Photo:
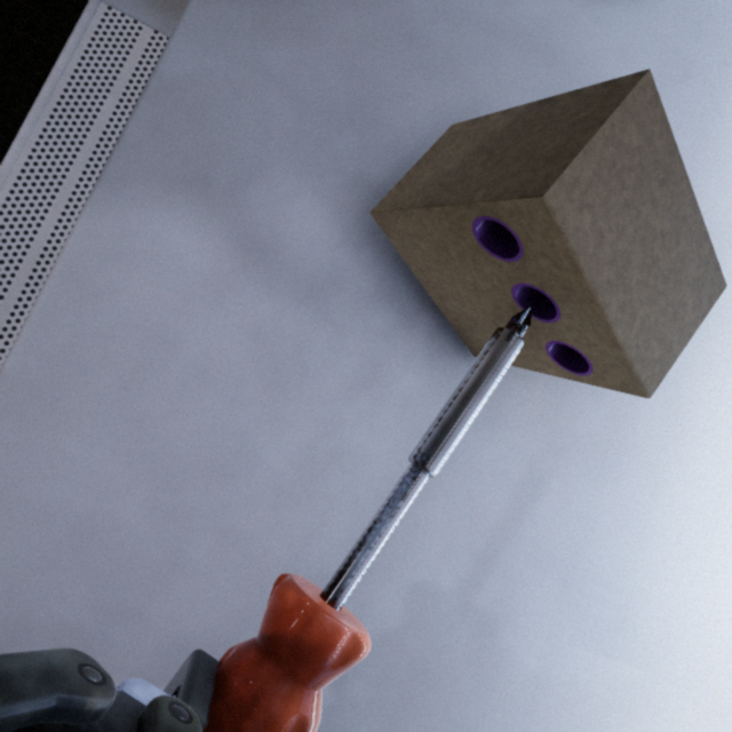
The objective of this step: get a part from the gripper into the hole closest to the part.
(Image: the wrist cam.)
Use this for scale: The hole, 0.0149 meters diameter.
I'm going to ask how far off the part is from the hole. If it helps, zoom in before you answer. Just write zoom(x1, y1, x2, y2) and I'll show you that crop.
zoom(450, 230, 630, 410)
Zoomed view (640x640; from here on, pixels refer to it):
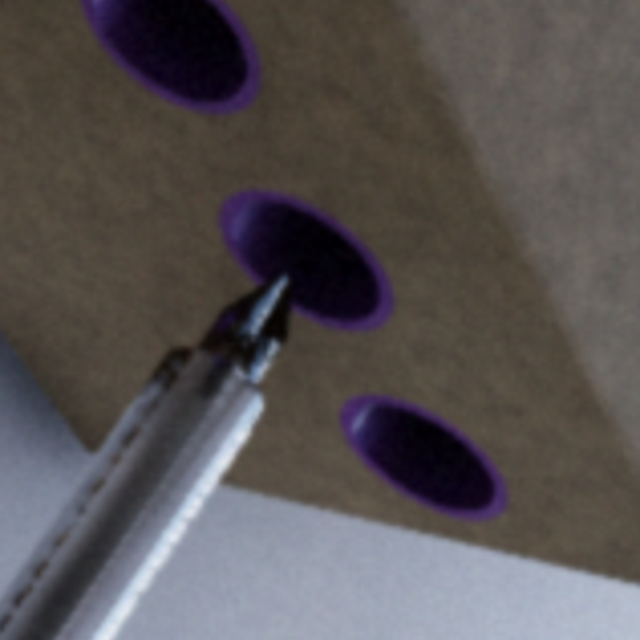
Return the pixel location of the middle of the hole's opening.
[304, 261]
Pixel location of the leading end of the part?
[285, 277]
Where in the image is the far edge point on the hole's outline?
[279, 293]
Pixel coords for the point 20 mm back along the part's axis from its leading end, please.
[160, 463]
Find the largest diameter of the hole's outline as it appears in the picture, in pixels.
171
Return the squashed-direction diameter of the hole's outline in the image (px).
85
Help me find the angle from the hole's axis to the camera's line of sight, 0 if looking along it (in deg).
61
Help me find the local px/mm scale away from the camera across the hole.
5.7
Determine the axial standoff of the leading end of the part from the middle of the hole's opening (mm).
5.3
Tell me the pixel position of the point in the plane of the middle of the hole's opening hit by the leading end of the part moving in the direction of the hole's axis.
[320, 233]
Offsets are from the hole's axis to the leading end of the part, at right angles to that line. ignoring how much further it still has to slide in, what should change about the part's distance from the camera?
make it farther
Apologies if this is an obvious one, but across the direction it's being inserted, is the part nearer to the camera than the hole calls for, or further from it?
nearer
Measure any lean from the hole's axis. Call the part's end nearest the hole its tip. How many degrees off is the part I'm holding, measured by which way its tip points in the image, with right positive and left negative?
-4°
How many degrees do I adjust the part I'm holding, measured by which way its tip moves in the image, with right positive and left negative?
4°
